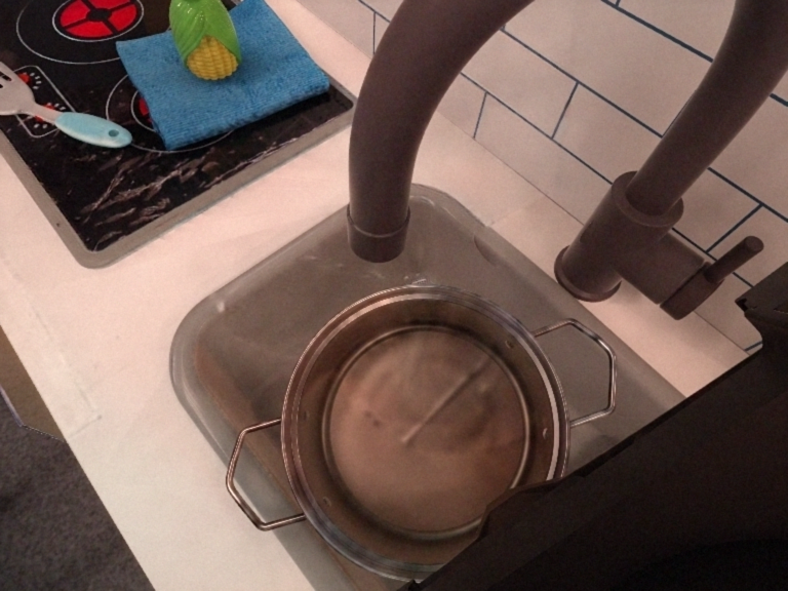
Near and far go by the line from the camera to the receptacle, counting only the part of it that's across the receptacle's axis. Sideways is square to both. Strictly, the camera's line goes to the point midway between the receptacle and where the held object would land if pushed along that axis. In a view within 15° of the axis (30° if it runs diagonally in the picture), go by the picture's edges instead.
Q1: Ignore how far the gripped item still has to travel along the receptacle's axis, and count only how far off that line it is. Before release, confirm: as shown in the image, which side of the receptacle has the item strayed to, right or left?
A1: Left

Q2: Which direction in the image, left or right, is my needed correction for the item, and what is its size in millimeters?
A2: Right, 4.5 mm

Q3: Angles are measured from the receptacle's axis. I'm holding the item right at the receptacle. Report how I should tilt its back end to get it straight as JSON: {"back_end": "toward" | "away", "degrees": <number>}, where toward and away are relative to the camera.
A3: {"back_end": "away", "degrees": 13}

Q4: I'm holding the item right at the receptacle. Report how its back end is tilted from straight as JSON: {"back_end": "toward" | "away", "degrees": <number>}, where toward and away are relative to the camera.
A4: {"back_end": "toward", "degrees": 13}

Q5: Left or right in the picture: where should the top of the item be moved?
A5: Right

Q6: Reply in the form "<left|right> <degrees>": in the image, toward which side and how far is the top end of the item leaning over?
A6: left 3

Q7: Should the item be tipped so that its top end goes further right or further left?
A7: right

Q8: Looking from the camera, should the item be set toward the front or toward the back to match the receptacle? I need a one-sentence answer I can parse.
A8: It should be set toward the back.

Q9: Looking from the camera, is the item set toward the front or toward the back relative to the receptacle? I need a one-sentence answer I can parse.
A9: It is set toward the front.
